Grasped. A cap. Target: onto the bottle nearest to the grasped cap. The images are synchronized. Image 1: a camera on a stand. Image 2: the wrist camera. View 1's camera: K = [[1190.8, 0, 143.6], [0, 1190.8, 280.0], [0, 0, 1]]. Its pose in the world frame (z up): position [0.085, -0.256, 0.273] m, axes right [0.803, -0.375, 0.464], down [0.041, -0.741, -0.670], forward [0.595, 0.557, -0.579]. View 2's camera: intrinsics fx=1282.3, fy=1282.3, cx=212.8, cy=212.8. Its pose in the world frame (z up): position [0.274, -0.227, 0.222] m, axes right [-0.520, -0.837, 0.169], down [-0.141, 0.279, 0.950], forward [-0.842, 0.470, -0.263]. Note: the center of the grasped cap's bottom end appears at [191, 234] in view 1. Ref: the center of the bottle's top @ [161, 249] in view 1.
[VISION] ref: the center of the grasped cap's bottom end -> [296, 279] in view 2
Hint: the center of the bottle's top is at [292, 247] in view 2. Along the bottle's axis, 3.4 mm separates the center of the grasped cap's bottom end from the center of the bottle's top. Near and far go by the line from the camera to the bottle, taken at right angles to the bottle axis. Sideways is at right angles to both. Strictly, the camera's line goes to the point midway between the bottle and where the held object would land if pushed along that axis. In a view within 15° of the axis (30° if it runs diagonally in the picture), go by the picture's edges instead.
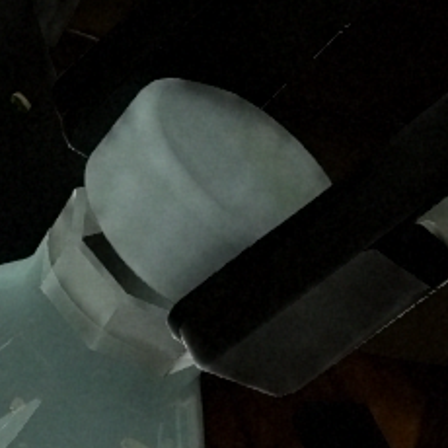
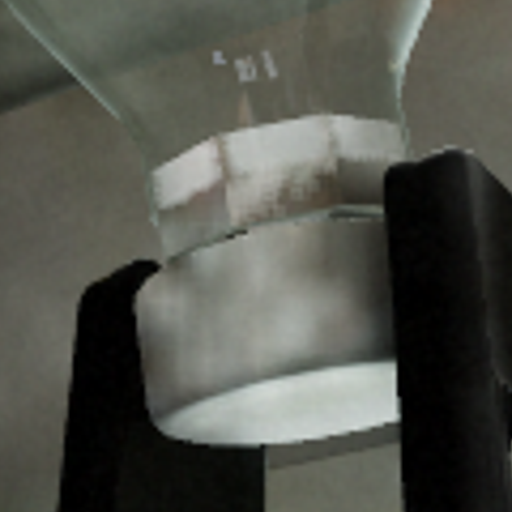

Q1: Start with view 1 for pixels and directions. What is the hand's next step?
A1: Tilt the cap's rear end 5° to the left and 3° toward the viewer, pivoting on its leading end. Move the cap 1.8 mm to the left. Then guide it straight on.

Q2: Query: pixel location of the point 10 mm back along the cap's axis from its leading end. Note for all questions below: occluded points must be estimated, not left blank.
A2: [242, 175]

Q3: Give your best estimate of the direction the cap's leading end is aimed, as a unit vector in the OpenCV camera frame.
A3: [-0.56, 0.63, 0.54]

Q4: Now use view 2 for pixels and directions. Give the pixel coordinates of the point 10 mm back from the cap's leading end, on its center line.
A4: [315, 386]

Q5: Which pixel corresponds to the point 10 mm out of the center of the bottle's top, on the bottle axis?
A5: [313, 353]

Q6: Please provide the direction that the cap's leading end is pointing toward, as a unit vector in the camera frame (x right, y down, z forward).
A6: [-0.15, -0.92, 0.36]

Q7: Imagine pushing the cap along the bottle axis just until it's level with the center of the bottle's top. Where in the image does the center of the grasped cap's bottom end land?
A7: [289, 243]

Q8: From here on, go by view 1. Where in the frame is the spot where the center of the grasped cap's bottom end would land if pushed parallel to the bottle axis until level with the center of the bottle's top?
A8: [176, 254]

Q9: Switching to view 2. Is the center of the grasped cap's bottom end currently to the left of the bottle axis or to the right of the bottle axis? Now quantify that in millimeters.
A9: left, 0.2 mm
